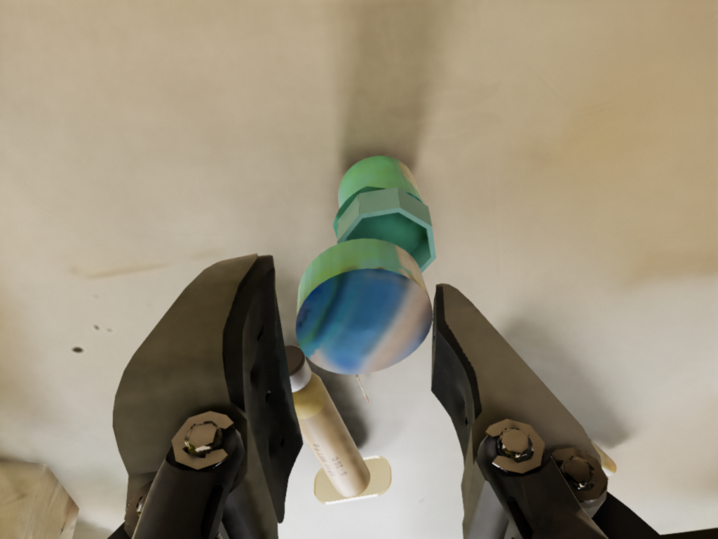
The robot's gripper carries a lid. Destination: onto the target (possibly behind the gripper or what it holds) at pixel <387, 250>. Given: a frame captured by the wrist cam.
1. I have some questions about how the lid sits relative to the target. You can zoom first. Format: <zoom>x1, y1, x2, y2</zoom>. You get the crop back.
<zoom>200, 110, 490, 400</zoom>
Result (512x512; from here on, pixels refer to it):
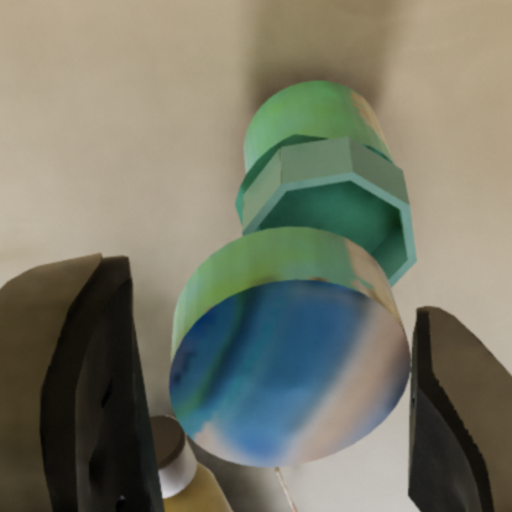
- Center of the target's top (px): [330, 248]
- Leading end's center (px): [282, 323]
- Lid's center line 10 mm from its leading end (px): [284, 368]
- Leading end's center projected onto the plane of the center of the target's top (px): [280, 240]
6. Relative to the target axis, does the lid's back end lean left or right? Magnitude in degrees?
Right, 1°
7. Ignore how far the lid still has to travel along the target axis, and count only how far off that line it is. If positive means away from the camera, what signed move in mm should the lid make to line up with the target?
+2.2 mm
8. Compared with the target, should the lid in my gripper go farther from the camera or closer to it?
It should go farther from the camera.
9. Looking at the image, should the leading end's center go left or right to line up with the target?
Right
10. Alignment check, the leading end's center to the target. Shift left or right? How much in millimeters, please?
Right, 7.8 mm
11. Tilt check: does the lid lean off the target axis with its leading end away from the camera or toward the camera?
Away
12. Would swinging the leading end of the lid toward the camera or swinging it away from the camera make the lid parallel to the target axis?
Toward
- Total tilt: 6°
